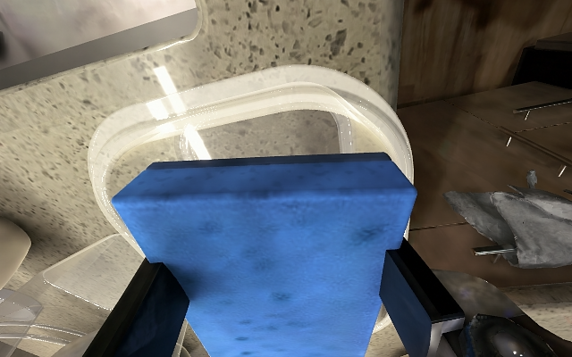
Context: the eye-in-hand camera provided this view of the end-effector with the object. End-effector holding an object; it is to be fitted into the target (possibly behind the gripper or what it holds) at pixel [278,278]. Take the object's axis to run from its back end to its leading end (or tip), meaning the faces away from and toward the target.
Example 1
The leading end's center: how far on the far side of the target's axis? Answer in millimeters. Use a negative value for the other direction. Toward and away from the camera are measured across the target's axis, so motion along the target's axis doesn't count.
-25

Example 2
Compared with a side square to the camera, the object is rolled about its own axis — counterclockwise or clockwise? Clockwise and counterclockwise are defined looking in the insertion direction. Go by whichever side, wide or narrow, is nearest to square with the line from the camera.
Counterclockwise

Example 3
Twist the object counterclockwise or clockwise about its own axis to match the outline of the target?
Counterclockwise

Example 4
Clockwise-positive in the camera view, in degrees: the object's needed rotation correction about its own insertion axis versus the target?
-10°

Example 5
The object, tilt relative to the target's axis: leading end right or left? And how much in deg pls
0°

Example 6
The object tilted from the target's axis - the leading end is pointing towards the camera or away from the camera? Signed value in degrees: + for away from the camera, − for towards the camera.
3

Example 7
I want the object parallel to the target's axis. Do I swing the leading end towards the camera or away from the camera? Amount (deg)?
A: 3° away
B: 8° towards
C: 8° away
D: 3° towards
D

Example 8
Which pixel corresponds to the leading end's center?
(279, 267)

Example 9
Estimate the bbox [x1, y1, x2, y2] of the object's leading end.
[150, 149, 387, 327]

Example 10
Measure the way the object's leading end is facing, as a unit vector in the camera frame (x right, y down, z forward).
[0.04, -0.54, 0.84]

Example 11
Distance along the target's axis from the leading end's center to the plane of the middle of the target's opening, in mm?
9 mm

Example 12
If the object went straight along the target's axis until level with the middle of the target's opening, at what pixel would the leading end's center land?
(280, 249)
